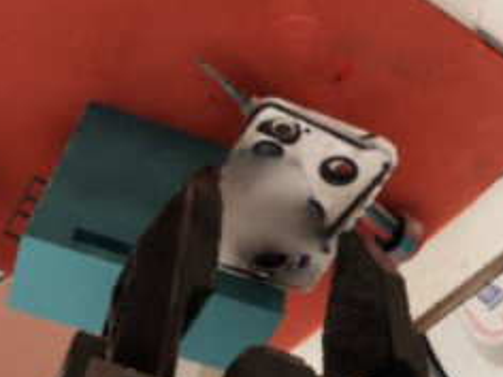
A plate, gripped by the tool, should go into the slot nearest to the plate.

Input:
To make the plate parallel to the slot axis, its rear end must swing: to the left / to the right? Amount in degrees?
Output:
1 degree left
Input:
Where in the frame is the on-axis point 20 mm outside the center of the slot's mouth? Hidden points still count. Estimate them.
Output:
(163, 208)
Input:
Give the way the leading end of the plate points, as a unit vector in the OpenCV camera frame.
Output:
[-0.37, 0.70, 0.62]
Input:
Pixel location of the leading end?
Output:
(245, 274)
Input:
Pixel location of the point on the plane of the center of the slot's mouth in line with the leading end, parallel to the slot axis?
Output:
(243, 278)
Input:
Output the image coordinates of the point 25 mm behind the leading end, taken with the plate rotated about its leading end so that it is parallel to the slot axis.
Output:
(276, 219)
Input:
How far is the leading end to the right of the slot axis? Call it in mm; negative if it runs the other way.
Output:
+29.1
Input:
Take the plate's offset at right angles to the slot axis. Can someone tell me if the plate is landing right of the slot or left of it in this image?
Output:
It's landing right of it.
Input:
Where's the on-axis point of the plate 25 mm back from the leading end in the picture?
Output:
(277, 221)
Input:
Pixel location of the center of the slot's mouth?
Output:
(144, 255)
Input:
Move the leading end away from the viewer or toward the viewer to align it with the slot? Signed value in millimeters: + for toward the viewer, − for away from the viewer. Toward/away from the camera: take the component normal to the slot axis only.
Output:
+8.2
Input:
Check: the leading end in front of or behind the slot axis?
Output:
Behind
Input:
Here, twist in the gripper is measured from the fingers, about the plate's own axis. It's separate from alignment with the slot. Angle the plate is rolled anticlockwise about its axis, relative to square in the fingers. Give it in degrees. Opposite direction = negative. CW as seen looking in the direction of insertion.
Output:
0
